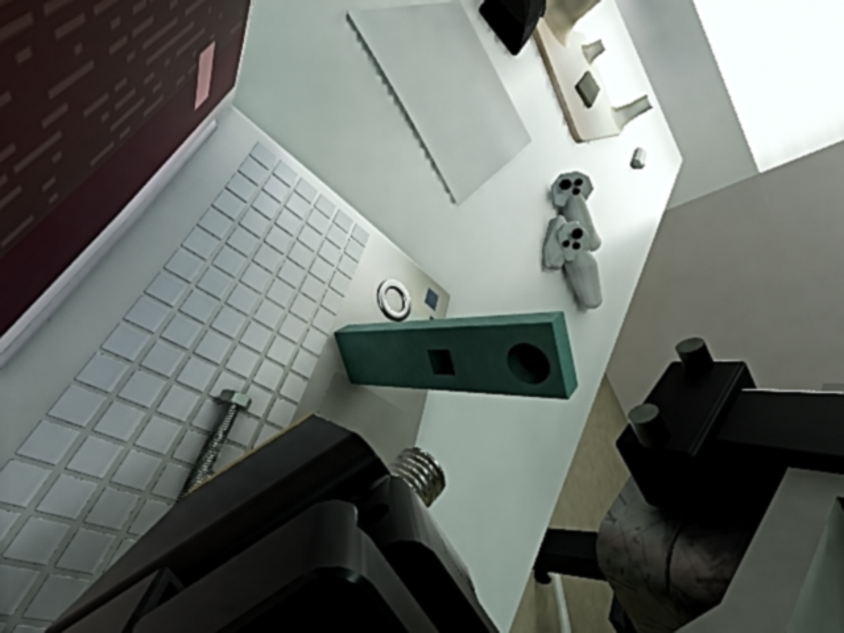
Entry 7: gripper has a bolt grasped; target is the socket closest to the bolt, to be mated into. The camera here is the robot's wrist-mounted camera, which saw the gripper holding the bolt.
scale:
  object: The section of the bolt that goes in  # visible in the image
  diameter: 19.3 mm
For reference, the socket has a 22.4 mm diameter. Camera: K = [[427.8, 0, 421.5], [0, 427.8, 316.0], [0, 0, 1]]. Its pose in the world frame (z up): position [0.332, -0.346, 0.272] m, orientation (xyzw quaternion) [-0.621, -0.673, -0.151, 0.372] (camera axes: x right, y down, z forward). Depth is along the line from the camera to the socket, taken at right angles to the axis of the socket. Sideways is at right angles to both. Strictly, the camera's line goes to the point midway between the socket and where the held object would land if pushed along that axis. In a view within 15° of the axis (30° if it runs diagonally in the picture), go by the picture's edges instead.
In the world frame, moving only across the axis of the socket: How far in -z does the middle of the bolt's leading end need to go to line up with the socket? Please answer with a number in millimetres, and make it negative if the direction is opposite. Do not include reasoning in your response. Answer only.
-0.1
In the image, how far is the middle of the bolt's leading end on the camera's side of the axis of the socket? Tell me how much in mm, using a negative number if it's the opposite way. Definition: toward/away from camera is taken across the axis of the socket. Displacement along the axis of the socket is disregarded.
0.1
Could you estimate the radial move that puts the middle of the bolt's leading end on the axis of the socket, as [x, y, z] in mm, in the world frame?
[0.4, 0.3, 0.1]
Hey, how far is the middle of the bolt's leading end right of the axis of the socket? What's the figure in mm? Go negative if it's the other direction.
-0.5
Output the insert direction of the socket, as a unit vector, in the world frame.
[-0.53, 0.85, 0.00]
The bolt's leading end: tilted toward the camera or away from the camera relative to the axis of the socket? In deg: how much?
toward, 4.9°
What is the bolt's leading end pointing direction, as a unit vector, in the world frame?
[-0.57, 0.82, 0.07]
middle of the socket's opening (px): (527,364)
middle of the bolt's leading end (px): (425,467)
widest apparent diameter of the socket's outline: 47 px
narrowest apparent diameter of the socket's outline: 37 px
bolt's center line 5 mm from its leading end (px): (416,477)
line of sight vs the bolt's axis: 59.5°
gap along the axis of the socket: 86.0 mm
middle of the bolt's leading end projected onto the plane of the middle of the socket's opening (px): (527,363)
